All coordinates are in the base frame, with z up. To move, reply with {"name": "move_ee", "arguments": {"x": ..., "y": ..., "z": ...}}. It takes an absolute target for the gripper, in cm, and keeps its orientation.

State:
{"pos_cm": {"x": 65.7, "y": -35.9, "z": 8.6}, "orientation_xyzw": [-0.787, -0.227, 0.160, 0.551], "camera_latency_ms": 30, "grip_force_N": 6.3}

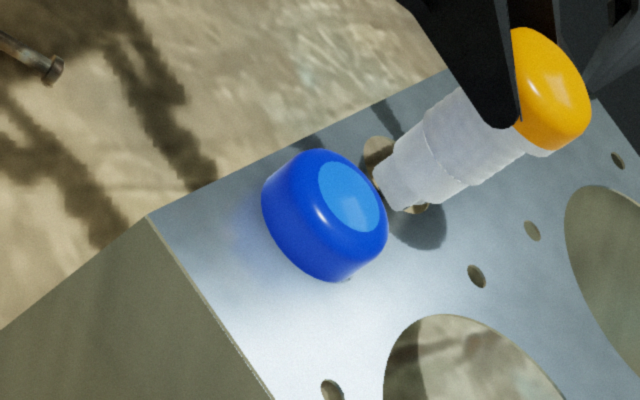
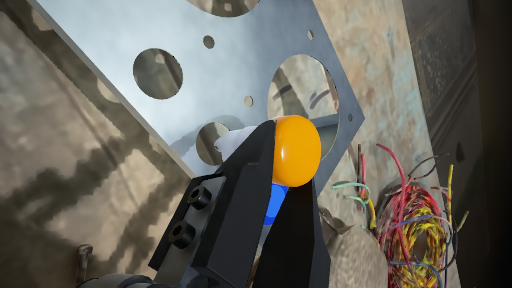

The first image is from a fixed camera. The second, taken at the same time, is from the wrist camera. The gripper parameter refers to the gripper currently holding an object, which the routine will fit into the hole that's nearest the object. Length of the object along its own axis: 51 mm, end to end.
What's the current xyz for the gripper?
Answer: {"x": 65.7, "y": -35.9, "z": 8.6}
